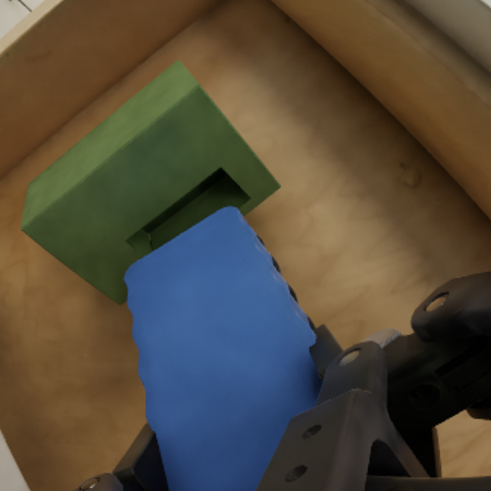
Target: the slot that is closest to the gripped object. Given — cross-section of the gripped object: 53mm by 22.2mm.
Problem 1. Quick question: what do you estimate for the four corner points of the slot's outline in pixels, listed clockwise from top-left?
[124, 241], [222, 165], [251, 198], [157, 268]
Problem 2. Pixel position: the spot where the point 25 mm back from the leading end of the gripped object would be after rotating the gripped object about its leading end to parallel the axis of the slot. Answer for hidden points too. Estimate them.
[207, 294]
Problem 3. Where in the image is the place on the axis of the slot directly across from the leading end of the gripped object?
[200, 249]
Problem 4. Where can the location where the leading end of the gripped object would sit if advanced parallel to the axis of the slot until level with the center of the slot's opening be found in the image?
[180, 222]
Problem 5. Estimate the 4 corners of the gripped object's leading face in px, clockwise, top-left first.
[127, 264], [228, 202], [253, 238], [158, 295]
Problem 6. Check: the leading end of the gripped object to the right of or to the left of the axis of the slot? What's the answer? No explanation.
Left
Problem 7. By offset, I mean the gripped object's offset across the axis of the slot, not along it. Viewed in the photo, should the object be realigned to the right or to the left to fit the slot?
Right
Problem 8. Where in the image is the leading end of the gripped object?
[191, 252]
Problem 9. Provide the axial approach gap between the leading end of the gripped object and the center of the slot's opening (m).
0.021
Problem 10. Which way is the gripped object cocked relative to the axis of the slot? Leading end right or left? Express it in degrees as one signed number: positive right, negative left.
1
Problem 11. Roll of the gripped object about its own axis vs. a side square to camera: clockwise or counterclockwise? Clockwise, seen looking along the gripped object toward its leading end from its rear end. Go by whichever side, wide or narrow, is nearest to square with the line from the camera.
Counterclockwise
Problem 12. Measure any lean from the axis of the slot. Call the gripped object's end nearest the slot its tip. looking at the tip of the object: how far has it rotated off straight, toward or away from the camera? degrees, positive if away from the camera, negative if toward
+2°
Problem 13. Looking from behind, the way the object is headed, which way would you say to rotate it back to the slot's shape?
Counterclockwise.
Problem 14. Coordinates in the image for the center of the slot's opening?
[188, 220]
